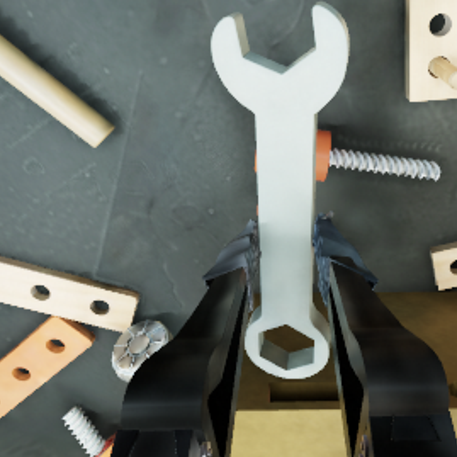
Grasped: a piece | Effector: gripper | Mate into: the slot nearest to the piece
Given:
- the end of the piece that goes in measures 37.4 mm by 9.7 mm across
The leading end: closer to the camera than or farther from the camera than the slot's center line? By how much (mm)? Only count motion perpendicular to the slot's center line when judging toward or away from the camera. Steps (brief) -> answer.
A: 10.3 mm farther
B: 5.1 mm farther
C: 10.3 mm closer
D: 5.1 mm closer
Leading end at (288, 368), slot at (307, 391)
Gap along the axis ≈ 20.7 mm
Pushed straight in, it lands at (288, 401)
Its miss has a component of 9.7 px closer to the camera
Scale that way ≈ 1.91 px/mm
Offset = 9.7 / 1.91 = 5.1 mm
So: D
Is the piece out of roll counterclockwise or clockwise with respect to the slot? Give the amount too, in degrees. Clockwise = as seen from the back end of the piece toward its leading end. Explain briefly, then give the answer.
Across its leading end, its midline runs from (272, 366) to (304, 371)
Matched to the slot, that would run from (272, 368) to (304, 368)
So it's rolled about 9° clockwise
So: Clockwise, 9 degrees
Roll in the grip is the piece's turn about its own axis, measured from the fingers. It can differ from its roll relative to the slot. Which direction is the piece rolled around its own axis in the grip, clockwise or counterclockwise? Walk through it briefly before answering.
Across its leading end, its midline runs from (272, 366) to (304, 371)
Square in the fingers, that would run from (272, 369) to (304, 368)
So it's rolled about 9° clockwise
So: Clockwise
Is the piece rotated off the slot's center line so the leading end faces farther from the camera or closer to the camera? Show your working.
Leading end at (288, 368)
50 mm back along its center line: (287, 283)
If it were straight, that would be at (286, 279)
The difference has a component of 4.3 px closer to the camera
At about 1.61 px/mm, that's 4.3 / 1.61 = 2.7 mm
Its back end leans asin(2.7 / 50) = 3° that way, so its leading end points farther from the camera
So: Farther
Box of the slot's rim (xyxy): [267, 381, 347, 402]
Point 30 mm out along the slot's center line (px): (307, 344)
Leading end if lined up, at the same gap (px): (307, 359)
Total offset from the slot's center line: 10.4 mm
